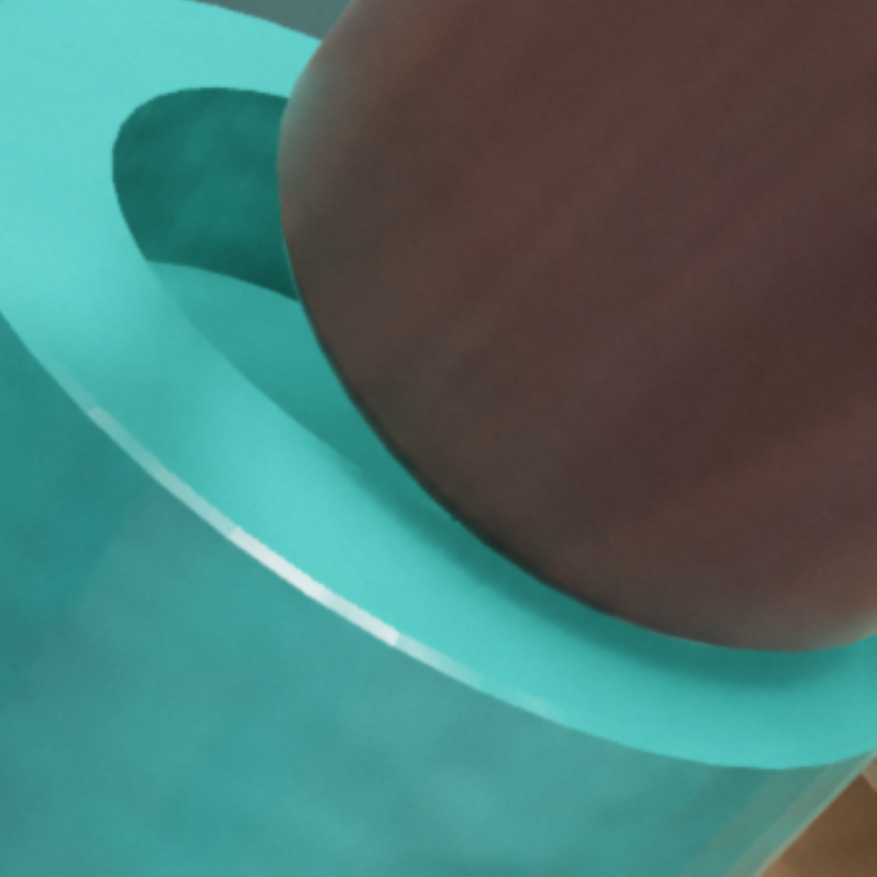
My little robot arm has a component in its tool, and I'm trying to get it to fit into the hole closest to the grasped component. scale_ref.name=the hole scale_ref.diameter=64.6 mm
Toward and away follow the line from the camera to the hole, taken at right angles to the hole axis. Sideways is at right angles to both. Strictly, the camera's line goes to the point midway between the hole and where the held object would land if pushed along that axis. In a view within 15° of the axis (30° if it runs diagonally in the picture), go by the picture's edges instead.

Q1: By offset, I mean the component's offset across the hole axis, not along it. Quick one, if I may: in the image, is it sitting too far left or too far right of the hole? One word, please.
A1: right
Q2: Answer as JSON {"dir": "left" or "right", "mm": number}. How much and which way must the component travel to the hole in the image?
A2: {"dir": "left", "mm": 11.5}
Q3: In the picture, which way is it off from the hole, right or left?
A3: right
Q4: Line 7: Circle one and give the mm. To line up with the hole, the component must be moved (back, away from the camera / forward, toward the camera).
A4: Back, away from the camera, 5.4 mm
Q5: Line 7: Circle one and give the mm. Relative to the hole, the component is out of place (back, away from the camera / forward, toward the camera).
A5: Forward, toward the camera, 5.4 mm
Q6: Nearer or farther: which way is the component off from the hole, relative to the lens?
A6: Nearer
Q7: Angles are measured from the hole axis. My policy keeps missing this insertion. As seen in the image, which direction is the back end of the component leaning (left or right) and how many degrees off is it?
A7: Right, 6 degrees
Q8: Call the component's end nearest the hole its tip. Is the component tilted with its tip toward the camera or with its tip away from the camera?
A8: It's tilted 16° with its tip away from the camera.
